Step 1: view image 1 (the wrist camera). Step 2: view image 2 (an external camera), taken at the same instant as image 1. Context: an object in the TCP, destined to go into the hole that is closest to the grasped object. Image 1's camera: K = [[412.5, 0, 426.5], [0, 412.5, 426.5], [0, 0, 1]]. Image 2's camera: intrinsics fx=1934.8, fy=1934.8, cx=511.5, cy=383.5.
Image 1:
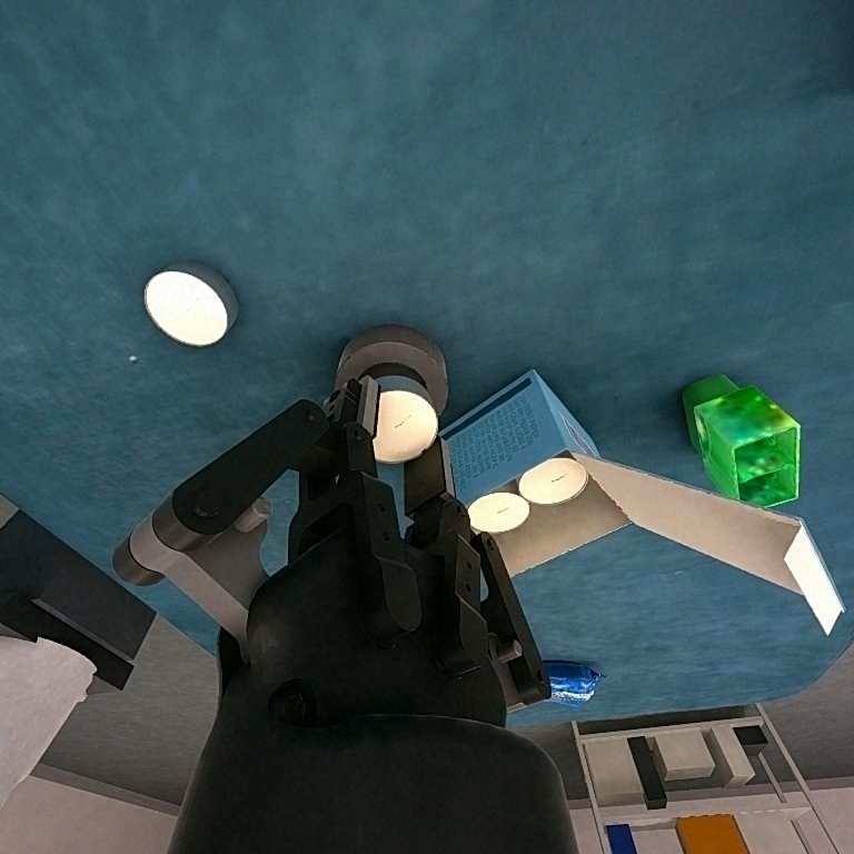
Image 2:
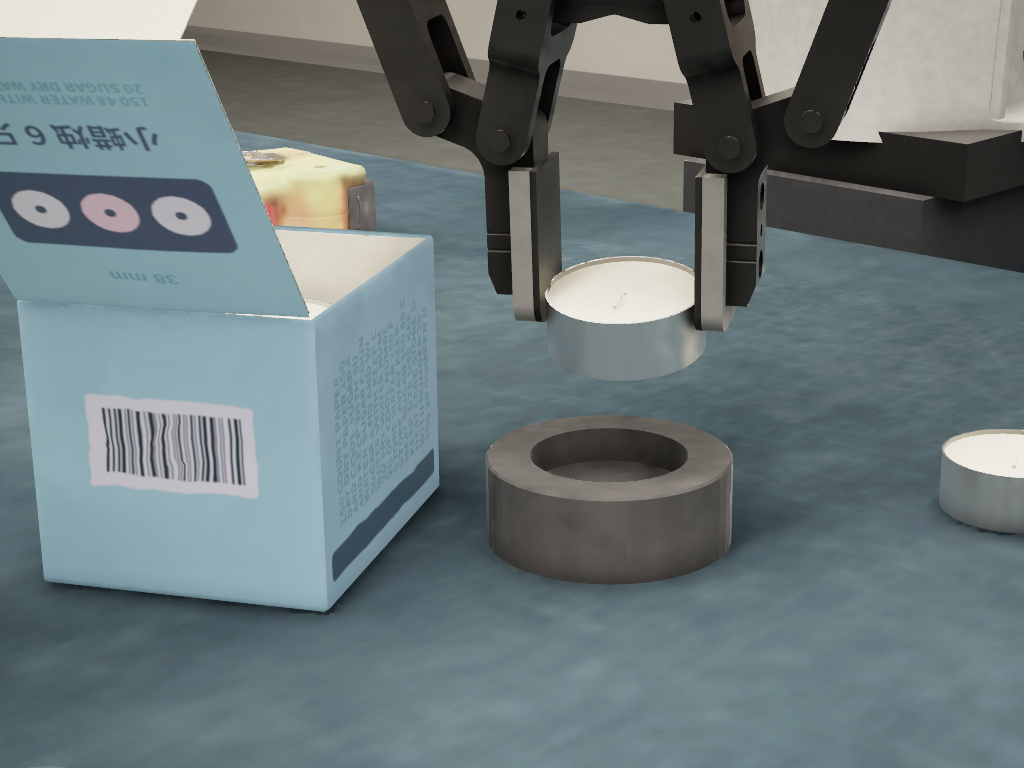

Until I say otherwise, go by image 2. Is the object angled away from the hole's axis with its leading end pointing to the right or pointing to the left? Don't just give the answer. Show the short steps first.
Leading end at (627, 345)
10 mm back along its center line: (625, 307)
If it were straight, that would be at (627, 305)
The difference has a component of 1.8 px to the left
At about 4.2 px/mm, that's 1.8 / 4.2 = 0.4 mm
Its back end leans asin(0.4 / 10) = 2° that way, so its leading end points to the right
=> right

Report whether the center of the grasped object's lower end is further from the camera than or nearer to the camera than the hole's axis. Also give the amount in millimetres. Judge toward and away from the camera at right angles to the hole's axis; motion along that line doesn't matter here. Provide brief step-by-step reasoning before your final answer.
Image 2: leading end at (627, 345), hole at (608, 454)
Image 1: leading end at (392, 412), hole at (391, 394)
Let g be the gap along the axis, d the offset away from image 2's camera, and s the offset to the right in image 2
s ≈ 4.3 mm
In image 2 it looks 26.2 mm out along the axis: 0.94 g + 0.34 d = 26.2
In image 1 it looks 8.4 mm out along the axis: 0.56 g + 0.72 d - 0.4 s = 8.4
Solving: g = 31.7 mm, d = -10.6 mm
=> 10.6 mm nearer

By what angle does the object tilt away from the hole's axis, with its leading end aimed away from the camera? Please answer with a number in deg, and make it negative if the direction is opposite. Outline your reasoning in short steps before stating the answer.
Leading end at (627, 345)
10 mm back along its center line: (625, 307)
If it were straight, that would be at (627, 305)
The difference has a component of 1.9 px nearer to the camera
At about 1.12 px/mm, that's 1.9 / 1.12 = 1.7 mm
Its back end leans asin(1.7 / 10) = 10° that way, so its leading end points further from the camera
=> 10
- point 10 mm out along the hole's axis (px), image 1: (390, 404)
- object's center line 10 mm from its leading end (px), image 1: (394, 422)
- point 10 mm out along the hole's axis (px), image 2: (609, 416)
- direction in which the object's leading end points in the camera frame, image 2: [0.06, 0.88, 0.46]
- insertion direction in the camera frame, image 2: [0.01, 0.95, 0.31]
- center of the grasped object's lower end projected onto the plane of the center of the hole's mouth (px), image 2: (626, 469)
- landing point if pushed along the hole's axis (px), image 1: (395, 376)

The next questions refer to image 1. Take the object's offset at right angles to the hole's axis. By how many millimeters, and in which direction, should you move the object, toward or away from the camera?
11.4 mm away from the camera
